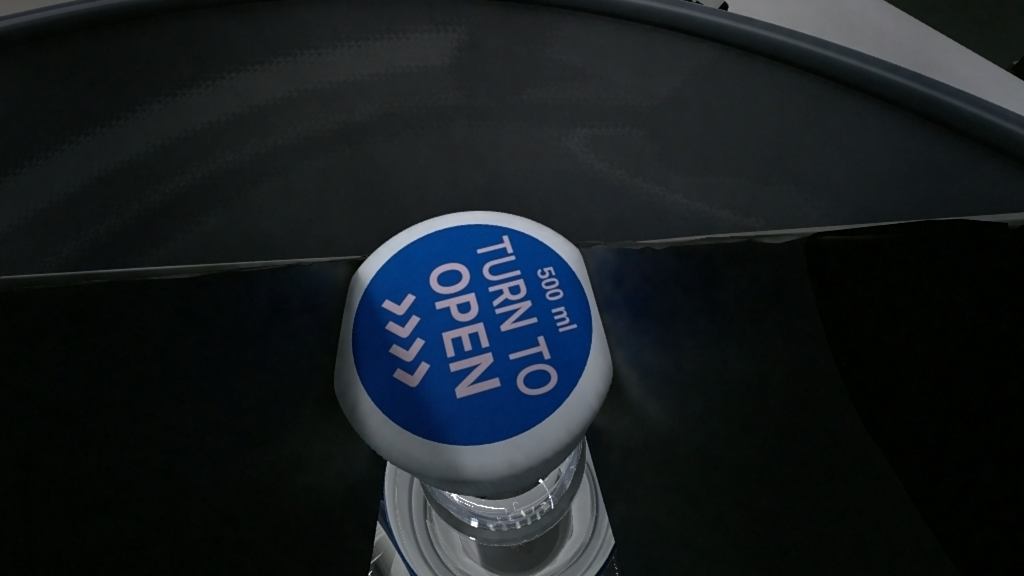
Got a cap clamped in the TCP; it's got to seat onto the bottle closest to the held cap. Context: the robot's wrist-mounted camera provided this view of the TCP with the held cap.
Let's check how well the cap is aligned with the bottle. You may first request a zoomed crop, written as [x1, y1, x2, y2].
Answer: [230, 146, 660, 576]
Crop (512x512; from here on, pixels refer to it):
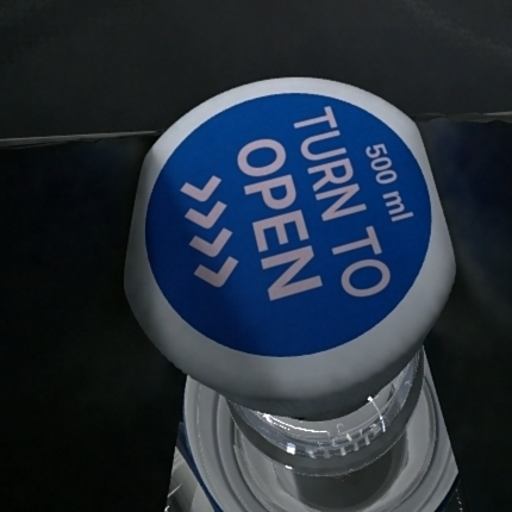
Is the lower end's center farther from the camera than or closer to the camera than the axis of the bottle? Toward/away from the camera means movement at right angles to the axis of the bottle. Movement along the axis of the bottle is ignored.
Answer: farther
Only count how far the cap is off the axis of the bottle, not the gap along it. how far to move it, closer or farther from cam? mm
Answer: closer, 4.5 mm
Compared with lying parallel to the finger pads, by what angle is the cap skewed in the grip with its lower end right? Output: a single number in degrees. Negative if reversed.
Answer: 0
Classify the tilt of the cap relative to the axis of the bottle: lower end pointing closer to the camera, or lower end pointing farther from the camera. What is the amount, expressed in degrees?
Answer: 3° farther
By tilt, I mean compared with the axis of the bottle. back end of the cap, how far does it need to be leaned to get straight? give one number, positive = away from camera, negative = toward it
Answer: +3°
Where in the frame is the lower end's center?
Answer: [302, 266]
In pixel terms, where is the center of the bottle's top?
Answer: [316, 327]
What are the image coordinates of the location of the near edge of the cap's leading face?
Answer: [334, 412]
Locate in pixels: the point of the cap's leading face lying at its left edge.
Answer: [165, 299]
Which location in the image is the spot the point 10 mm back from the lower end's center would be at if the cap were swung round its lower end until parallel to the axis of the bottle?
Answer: [293, 230]
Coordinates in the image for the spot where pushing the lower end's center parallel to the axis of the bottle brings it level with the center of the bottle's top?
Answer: [308, 293]
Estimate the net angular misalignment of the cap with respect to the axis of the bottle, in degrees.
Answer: 3
